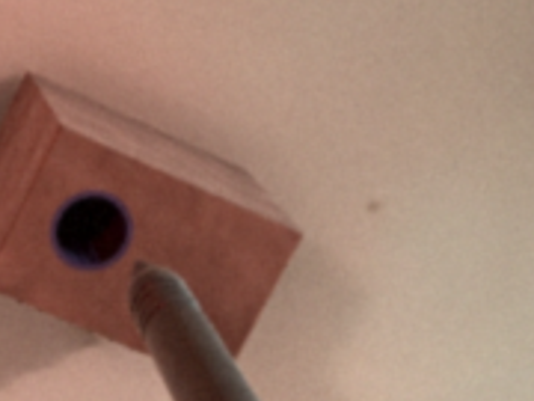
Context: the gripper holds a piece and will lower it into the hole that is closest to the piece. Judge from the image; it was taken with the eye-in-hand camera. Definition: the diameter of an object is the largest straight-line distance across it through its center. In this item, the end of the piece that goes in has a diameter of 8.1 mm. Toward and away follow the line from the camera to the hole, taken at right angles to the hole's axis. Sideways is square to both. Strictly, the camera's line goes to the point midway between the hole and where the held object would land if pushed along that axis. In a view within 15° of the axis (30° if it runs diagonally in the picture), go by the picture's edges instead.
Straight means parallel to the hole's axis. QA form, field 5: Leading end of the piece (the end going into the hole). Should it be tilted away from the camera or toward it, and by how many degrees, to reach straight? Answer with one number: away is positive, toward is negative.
-4.1°
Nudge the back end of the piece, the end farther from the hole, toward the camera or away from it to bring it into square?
Away from it
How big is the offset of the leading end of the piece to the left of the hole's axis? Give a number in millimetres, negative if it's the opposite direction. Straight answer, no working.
-3
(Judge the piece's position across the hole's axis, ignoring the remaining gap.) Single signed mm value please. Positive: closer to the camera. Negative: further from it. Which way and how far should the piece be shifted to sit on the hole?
4
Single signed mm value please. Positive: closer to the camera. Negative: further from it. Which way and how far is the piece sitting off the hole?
-4
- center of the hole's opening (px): [91, 231]
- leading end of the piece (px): [137, 262]
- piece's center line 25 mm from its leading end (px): [168, 318]
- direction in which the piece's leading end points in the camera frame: [-0.06, -0.22, 0.97]
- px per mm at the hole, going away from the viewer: 6.6
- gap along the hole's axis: 8 mm
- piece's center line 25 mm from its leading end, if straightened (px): [177, 328]
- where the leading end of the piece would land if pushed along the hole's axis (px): [126, 244]
